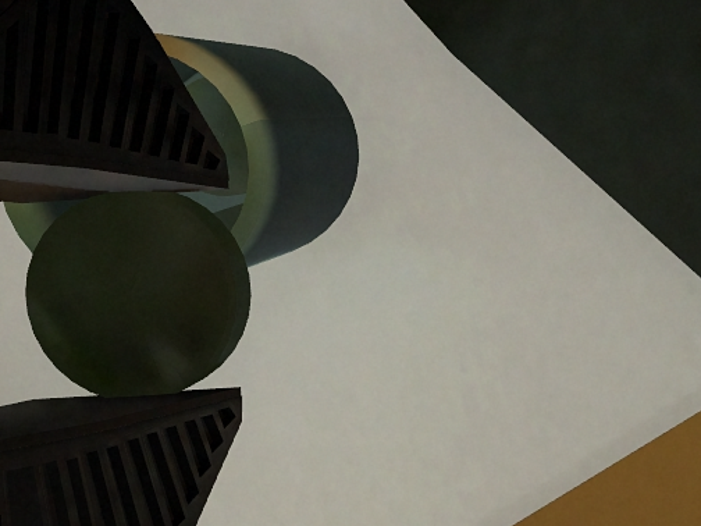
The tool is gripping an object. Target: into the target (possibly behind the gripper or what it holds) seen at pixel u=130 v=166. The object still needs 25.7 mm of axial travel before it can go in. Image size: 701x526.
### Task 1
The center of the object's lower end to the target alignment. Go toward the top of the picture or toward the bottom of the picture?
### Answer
up

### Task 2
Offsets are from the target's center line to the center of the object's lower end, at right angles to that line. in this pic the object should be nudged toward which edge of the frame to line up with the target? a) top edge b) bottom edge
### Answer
a

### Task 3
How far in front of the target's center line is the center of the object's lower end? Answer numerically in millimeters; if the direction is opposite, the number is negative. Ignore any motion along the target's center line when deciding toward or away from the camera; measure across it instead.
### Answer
7.1

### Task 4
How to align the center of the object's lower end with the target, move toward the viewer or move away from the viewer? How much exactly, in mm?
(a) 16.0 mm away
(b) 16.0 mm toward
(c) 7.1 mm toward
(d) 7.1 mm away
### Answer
d

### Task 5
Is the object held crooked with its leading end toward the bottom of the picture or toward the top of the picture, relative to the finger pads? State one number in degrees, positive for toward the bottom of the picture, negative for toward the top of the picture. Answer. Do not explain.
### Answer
-7

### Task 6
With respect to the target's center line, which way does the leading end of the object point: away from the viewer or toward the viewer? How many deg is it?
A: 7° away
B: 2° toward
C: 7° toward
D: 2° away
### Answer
B

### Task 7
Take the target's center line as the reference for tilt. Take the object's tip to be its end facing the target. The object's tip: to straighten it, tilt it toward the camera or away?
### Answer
Away, by 2°.

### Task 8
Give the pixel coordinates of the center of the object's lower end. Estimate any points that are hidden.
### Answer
[149, 290]

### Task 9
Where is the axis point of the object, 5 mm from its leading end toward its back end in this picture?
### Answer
[134, 295]

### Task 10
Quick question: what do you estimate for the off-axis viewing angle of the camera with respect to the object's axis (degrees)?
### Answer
22

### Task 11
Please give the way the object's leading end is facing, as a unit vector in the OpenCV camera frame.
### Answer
[0.02, -0.11, 0.99]

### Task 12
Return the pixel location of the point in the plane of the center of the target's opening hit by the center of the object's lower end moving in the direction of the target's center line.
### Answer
[209, 269]
